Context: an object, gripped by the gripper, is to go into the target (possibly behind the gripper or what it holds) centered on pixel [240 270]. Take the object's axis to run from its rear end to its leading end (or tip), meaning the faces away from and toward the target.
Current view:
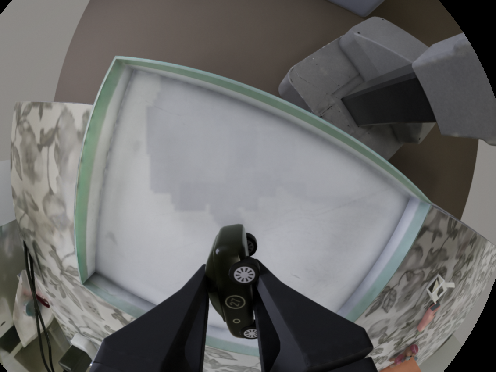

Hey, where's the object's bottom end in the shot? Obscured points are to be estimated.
(243, 272)
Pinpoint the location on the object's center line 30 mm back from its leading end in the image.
(242, 307)
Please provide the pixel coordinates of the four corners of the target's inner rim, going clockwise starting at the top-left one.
(111, 56), (431, 200), (309, 360), (78, 284)
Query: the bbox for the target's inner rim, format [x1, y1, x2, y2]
[78, 56, 431, 360]
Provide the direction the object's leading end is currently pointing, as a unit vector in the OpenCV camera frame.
[0.09, -0.21, 0.97]
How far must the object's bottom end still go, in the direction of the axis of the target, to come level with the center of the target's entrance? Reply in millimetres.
20.0 mm
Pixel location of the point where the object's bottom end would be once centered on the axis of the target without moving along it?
(239, 288)
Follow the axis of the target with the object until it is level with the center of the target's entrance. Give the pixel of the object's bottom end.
(243, 255)
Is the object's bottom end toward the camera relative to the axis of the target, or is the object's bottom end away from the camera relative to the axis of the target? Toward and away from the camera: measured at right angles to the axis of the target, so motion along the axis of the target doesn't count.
toward
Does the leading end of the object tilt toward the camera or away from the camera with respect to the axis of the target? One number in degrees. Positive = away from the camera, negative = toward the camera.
1
